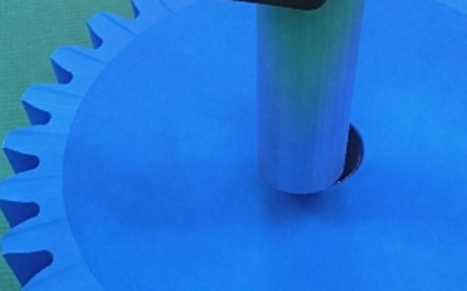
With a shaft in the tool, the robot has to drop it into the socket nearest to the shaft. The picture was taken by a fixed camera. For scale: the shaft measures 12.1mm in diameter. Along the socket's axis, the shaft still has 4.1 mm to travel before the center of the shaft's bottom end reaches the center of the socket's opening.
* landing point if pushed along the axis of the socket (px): (298, 183)
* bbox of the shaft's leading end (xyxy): [257, 136, 343, 196]
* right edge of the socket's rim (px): (361, 150)

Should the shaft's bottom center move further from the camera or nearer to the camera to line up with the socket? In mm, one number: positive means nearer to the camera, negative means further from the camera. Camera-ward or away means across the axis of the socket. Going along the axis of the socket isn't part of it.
-7.0
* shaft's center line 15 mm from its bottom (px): (305, 74)
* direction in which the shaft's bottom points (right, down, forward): [0.07, 0.58, 0.81]

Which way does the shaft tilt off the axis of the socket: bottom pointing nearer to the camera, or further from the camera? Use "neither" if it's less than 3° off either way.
nearer

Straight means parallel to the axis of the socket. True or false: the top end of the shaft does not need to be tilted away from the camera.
True
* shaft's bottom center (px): (300, 165)
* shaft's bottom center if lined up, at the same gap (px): (316, 128)
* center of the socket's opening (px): (313, 147)
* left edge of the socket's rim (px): (267, 144)
